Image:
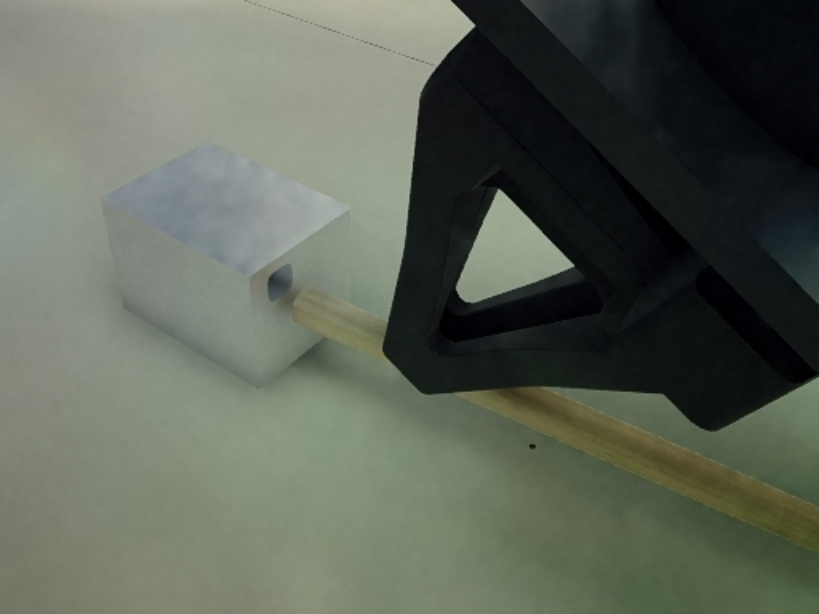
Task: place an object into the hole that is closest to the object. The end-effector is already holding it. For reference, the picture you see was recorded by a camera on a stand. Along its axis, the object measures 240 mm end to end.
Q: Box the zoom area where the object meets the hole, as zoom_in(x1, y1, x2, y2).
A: zoom_in(210, 220, 390, 400)
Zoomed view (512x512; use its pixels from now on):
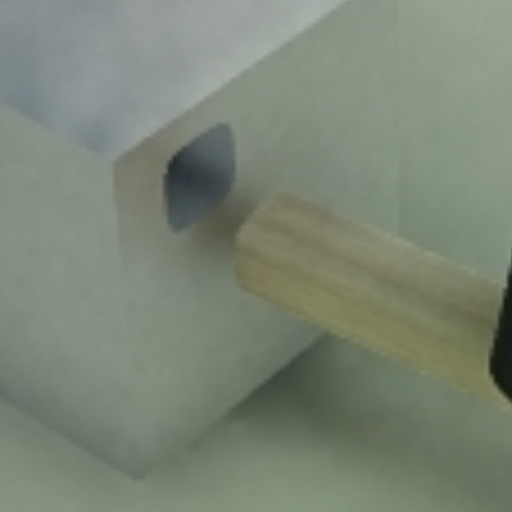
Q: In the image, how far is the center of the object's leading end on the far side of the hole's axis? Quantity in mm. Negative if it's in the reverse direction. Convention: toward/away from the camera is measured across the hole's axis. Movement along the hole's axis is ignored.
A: 8.3
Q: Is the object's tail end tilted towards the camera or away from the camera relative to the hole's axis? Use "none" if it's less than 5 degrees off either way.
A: Away
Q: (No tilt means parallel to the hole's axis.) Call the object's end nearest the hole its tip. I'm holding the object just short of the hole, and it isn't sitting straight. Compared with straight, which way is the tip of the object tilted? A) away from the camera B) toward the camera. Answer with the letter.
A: B
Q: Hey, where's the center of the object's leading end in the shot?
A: (258, 238)
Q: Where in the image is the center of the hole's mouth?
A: (200, 177)
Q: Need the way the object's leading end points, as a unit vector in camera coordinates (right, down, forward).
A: [-0.87, -0.37, 0.32]
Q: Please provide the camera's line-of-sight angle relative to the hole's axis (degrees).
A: 56 degrees
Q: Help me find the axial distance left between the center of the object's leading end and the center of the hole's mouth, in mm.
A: 2.4 mm
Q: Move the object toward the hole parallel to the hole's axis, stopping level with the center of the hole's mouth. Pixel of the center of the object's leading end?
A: (236, 226)
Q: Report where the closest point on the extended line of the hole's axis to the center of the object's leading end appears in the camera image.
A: (222, 188)
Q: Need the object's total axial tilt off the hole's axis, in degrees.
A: 8 degrees
